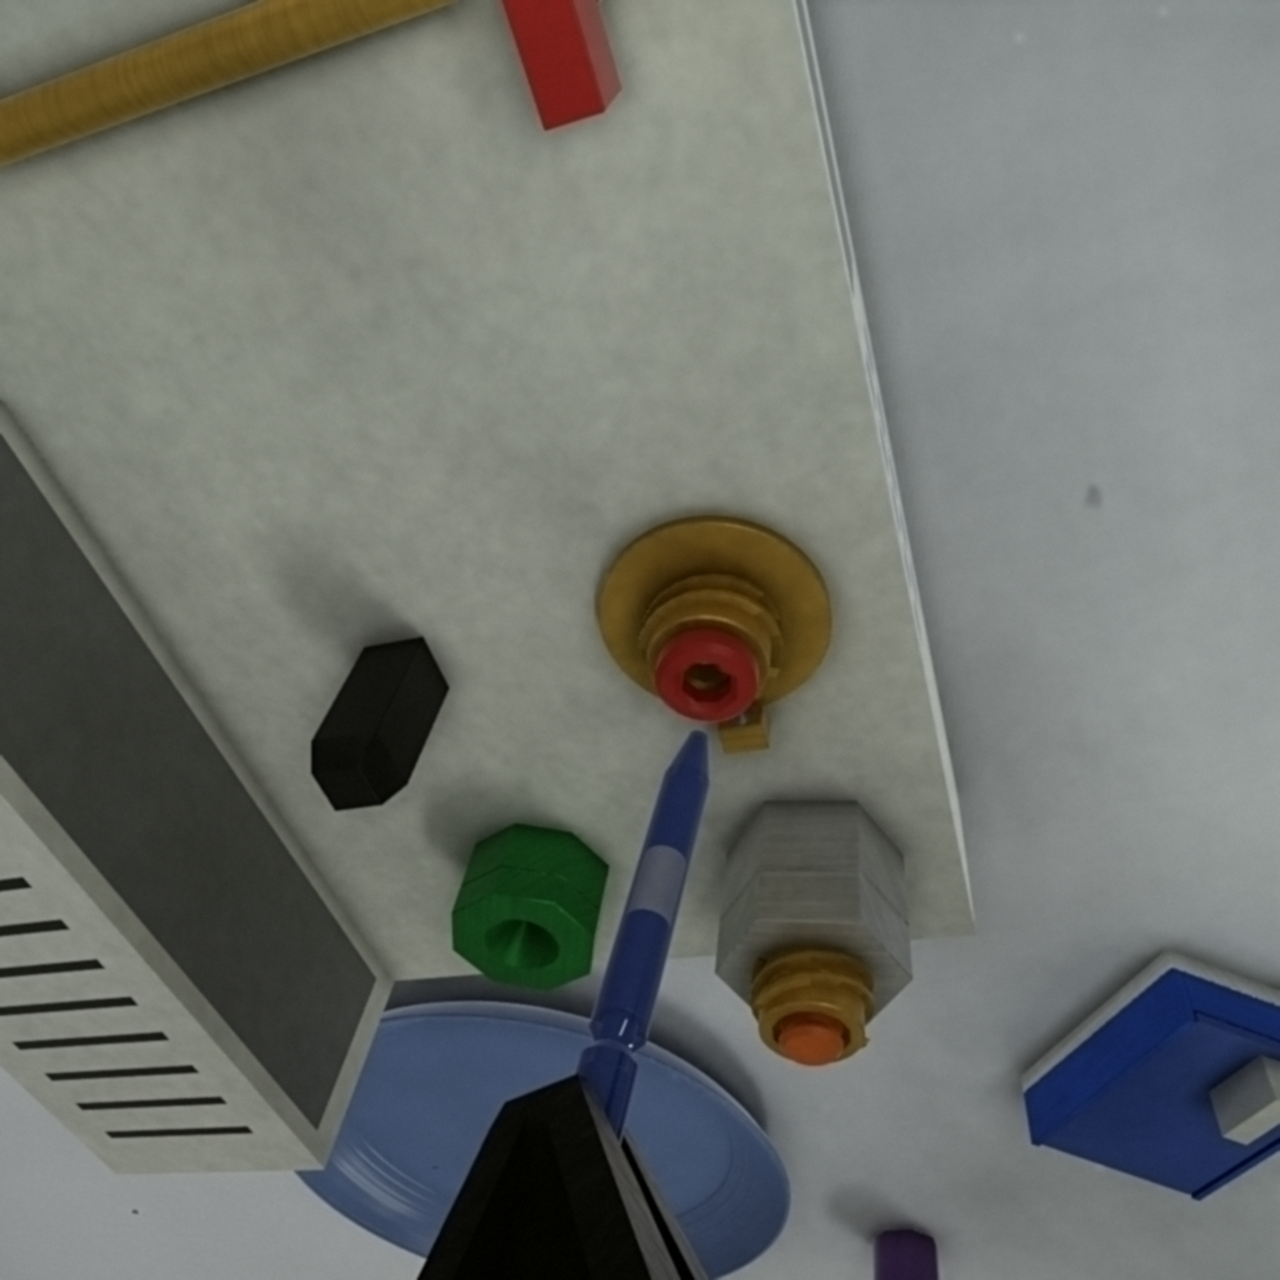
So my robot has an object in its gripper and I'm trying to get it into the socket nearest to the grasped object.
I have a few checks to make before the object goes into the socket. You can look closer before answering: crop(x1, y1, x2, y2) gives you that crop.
crop(580, 620, 820, 860)
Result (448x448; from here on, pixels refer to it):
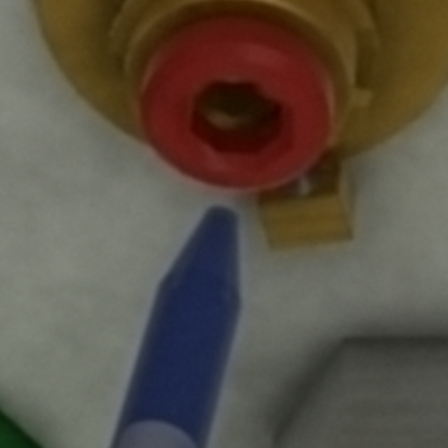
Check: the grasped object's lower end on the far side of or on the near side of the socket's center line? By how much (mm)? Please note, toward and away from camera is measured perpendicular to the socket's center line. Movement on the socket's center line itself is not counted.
Far side, 4 mm
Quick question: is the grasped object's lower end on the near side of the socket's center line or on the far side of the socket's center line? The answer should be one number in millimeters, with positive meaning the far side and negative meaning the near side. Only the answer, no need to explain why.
4
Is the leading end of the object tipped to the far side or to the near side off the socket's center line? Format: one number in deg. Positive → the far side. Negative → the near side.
-1.1
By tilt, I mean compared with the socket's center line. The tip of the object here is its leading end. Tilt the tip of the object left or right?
Left
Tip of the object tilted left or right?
Right
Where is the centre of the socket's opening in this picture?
(233, 125)
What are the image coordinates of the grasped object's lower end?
(221, 218)
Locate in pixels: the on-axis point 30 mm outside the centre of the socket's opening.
(201, 358)
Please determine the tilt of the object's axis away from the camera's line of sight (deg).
43.5°
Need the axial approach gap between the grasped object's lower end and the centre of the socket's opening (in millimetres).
8 mm
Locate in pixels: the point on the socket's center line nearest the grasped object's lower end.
(225, 184)
